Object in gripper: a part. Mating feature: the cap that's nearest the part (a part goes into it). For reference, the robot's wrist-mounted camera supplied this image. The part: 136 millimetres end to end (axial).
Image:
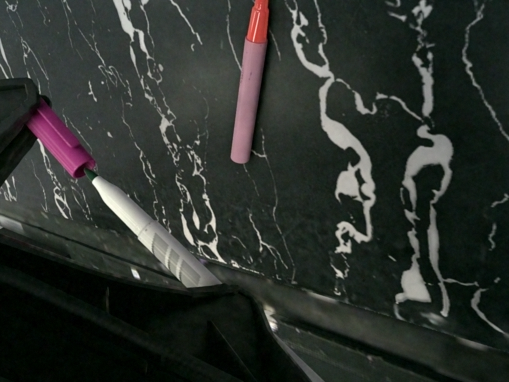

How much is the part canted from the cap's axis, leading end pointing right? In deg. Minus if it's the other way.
-4
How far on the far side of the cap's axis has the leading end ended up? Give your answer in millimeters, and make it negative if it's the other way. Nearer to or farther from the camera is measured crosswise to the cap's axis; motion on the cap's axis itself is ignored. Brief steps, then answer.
Leading end at (84, 168), cap at (84, 169)
Gap along the axis ≈ 0.2 mm
Pushed straight in, it lands at (84, 168)
Its miss has a component of 1.1 px closer to the camera
Scale that way ≈ 1.11 px/mm
Offset = 1.1 / 1.11 = 1.0 mm
Final answer: -1.0
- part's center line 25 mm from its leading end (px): (127, 210)
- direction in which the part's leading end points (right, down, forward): [-0.73, -0.66, 0.17]
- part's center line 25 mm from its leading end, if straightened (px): (124, 213)
